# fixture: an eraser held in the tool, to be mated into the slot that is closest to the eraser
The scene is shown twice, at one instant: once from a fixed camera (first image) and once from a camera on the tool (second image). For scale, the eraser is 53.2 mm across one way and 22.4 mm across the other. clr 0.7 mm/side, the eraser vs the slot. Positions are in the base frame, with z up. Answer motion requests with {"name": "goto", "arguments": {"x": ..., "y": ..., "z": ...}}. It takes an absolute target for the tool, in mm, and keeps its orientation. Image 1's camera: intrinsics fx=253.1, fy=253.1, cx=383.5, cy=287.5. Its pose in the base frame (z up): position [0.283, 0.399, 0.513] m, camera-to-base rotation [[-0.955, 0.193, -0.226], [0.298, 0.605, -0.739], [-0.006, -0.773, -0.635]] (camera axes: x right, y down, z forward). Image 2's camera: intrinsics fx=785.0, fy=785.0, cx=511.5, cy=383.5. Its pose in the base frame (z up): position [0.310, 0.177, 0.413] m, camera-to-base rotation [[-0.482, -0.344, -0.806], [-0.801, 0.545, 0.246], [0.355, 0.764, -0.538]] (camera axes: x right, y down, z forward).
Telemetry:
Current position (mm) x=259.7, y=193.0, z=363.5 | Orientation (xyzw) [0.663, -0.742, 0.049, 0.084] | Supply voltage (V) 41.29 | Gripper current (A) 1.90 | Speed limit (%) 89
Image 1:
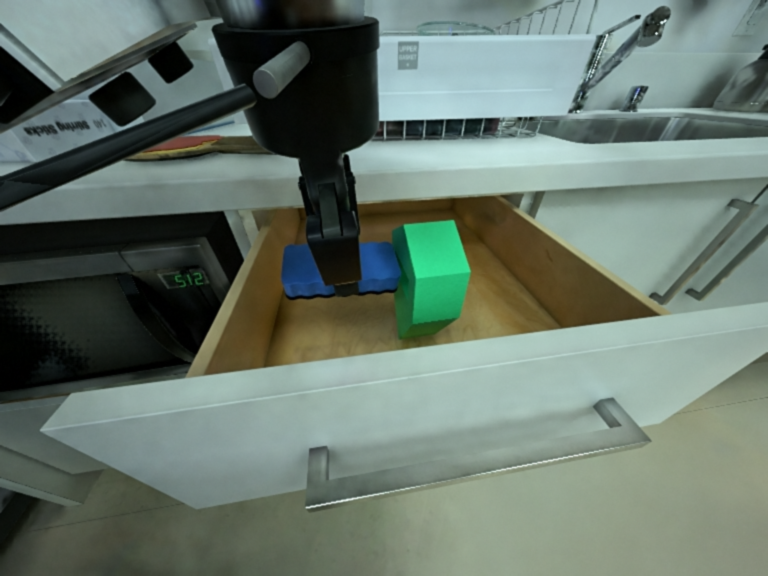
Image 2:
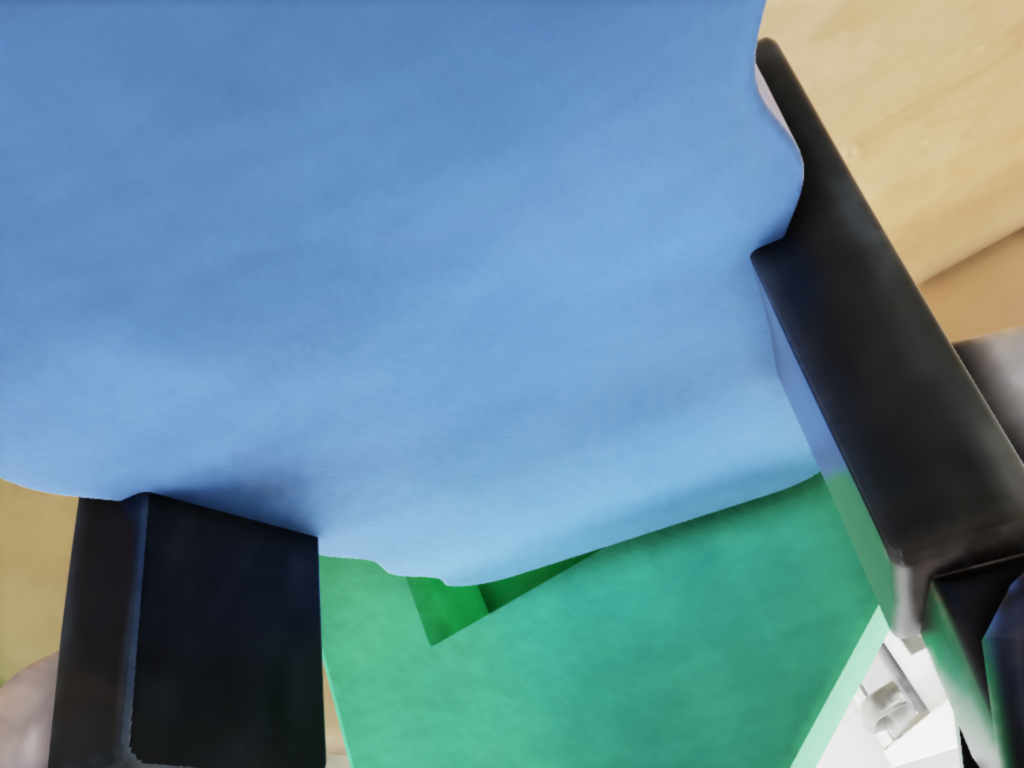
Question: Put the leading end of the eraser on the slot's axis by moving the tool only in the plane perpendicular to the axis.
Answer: {"name": "goto", "arguments": {"x": 260.9, "y": 203.2, "z": 360.8}}
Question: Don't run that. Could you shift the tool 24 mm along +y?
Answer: {"name": "goto", "arguments": {"x": 259.7, "y": 217.0, "z": 363.5}}
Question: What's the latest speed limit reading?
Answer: 89%
